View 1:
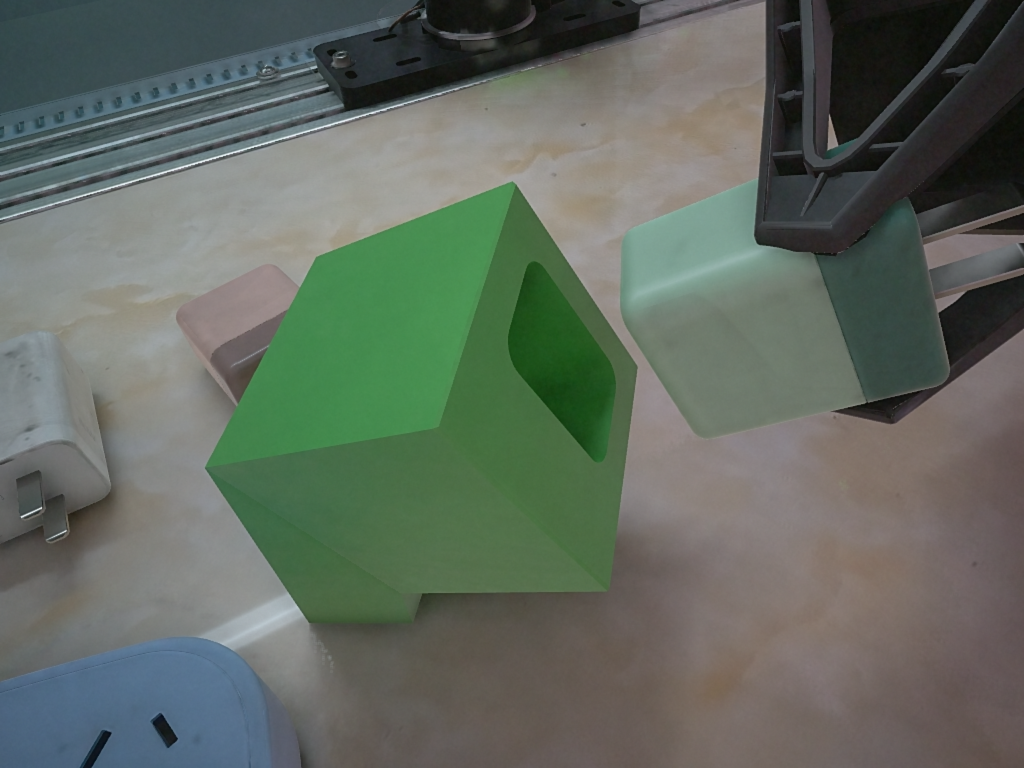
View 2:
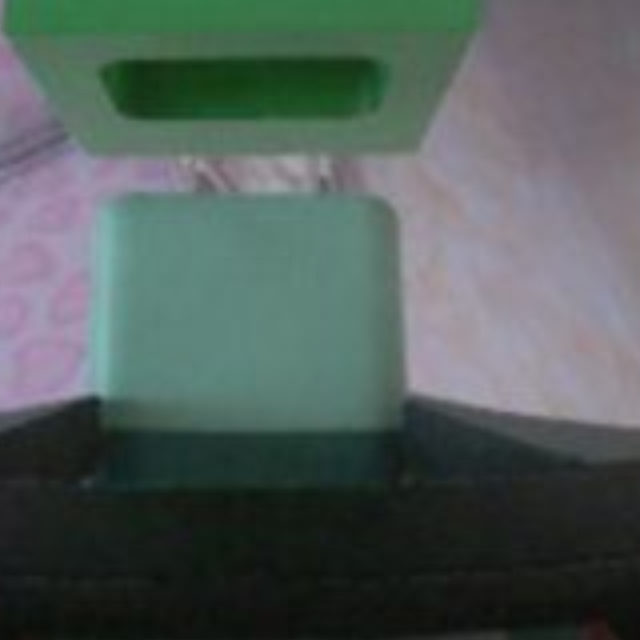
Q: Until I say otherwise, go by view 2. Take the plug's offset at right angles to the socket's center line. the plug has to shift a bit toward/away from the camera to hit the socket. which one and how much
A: away, 1.6 mm
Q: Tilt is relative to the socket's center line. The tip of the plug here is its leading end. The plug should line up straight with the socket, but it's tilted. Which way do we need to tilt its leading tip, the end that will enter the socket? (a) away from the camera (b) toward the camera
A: b
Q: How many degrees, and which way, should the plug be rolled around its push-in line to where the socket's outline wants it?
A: 2° counterclockwise.
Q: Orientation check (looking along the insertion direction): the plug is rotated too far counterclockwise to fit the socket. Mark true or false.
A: False
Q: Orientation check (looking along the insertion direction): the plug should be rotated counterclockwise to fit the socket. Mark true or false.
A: True
